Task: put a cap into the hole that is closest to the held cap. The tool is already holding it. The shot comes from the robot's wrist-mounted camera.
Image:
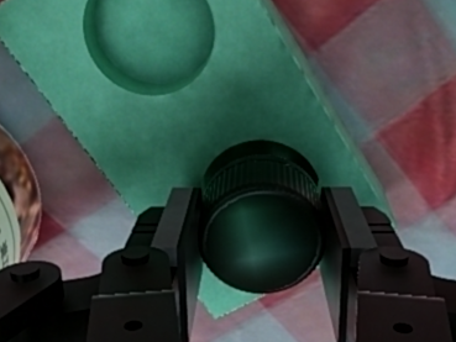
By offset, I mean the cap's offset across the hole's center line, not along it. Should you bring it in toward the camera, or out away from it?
In toward the camera

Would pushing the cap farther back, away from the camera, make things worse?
Yes
